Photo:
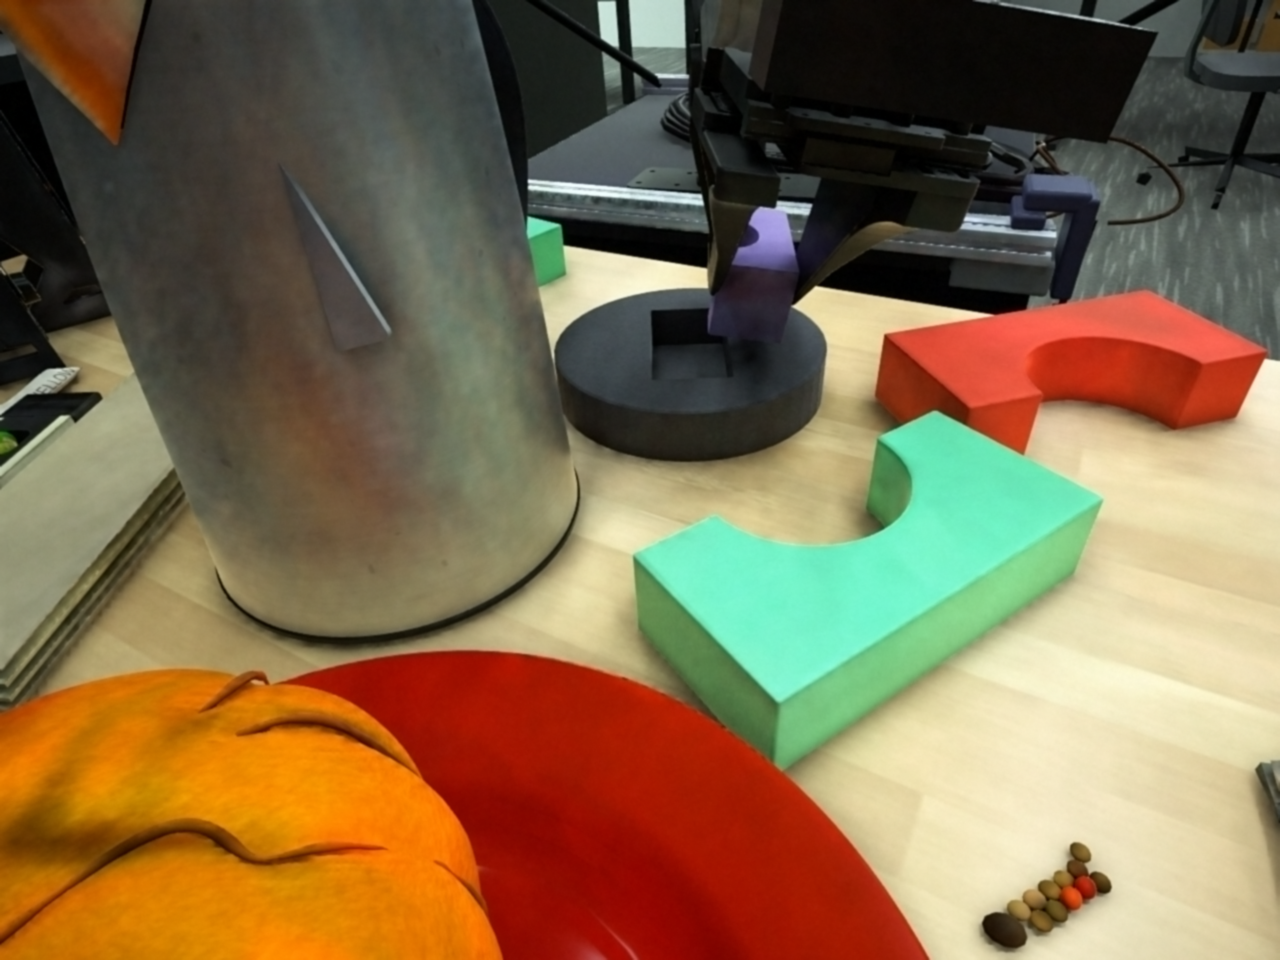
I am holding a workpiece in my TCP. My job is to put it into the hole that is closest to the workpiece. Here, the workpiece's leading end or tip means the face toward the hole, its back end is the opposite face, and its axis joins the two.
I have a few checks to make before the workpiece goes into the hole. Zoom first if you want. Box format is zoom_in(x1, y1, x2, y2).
zoom_in(640, 190, 930, 480)
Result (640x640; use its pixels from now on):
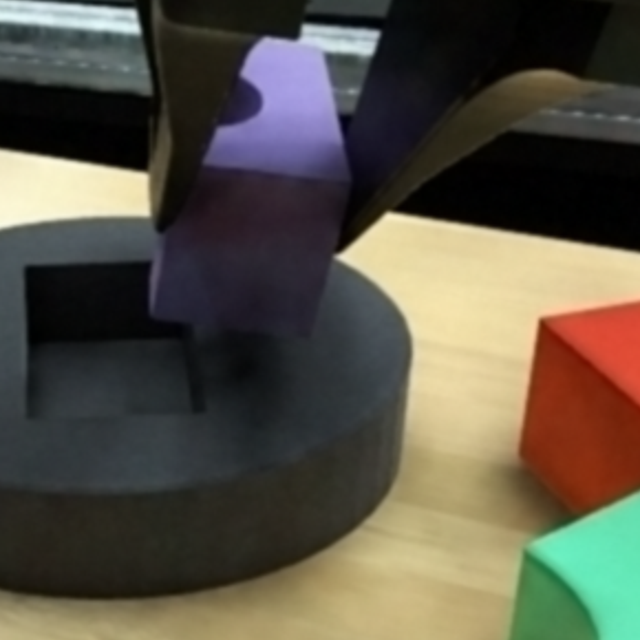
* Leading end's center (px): (224, 250)
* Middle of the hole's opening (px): (107, 333)
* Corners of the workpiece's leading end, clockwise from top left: (147, 171), (288, 189), (312, 340), (150, 320)
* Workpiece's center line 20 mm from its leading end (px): (241, 171)
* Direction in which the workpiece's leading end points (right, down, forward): [-0.11, 0.75, 0.65]
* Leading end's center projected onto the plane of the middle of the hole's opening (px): (222, 306)

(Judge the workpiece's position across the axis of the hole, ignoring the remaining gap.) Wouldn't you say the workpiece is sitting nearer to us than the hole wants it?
No

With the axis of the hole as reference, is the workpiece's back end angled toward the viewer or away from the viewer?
Toward

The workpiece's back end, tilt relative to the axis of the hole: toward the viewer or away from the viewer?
Toward

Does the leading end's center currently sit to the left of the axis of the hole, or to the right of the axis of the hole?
Right

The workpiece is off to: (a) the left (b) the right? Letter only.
b
